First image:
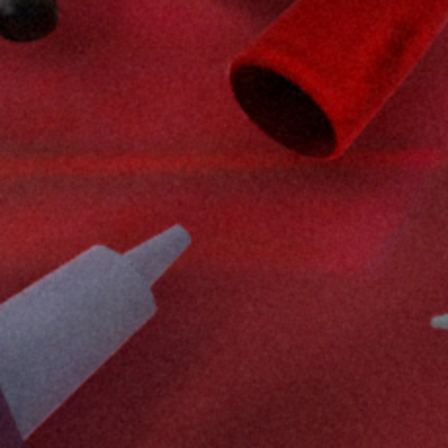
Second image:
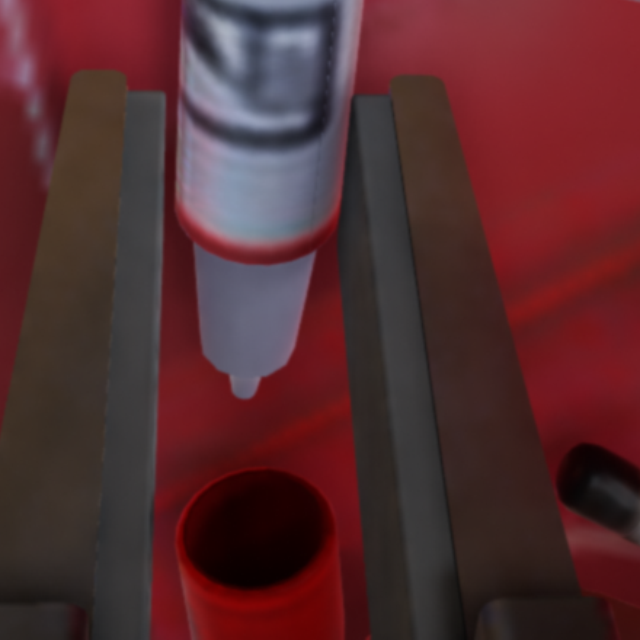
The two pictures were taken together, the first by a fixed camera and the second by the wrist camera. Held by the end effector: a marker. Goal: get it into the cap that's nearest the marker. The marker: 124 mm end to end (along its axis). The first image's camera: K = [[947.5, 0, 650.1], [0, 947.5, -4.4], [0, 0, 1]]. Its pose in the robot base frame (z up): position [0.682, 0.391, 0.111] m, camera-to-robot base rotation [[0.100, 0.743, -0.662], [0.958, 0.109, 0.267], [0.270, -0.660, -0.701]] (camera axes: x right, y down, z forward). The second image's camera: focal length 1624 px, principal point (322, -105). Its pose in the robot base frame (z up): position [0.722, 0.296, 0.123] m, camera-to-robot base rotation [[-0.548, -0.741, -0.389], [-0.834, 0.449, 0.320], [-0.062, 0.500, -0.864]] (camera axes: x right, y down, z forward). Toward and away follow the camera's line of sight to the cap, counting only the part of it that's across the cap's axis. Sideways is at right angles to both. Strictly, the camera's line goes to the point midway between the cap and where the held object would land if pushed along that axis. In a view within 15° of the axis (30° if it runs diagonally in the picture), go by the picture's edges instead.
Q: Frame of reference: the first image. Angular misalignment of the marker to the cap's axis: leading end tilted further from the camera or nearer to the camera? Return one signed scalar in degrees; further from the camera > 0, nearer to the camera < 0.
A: 0

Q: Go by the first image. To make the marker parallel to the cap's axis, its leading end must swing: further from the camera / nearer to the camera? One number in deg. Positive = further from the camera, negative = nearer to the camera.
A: 0

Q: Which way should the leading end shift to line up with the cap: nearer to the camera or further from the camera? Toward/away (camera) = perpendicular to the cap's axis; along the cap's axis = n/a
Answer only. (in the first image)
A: Nearer

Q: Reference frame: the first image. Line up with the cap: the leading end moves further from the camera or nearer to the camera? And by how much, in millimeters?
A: 2.6 mm nearer

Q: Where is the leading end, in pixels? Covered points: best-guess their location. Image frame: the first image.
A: (183, 233)

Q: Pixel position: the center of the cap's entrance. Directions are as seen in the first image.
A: (283, 112)

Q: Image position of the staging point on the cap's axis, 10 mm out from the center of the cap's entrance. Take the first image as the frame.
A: (220, 176)

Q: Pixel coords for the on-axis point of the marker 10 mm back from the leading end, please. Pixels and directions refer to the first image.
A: (94, 302)

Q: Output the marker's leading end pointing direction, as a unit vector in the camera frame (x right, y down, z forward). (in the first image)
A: [0.50, -0.48, 0.72]

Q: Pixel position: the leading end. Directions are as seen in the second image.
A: (243, 389)

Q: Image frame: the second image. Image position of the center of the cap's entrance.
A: (255, 527)

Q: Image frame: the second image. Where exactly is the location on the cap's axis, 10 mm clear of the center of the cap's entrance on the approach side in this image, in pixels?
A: (247, 456)

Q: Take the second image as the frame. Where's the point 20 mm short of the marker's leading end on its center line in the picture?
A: (257, 240)

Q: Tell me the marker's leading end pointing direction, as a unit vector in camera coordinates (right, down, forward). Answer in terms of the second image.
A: [-0.09, 0.83, 0.55]

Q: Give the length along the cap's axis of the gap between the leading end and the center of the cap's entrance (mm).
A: 15.9

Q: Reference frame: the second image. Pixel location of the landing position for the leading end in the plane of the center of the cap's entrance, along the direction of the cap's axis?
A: (256, 503)

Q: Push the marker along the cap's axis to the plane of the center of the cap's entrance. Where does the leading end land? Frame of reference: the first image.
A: (284, 127)

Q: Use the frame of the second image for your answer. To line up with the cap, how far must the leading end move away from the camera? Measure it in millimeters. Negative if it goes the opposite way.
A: -2.9

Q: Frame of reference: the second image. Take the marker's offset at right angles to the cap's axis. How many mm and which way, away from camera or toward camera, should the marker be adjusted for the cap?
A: 2.9 mm toward the camera.

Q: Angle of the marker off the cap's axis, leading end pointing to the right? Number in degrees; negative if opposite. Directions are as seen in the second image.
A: -8

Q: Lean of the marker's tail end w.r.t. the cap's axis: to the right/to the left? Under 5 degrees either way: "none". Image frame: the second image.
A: Right
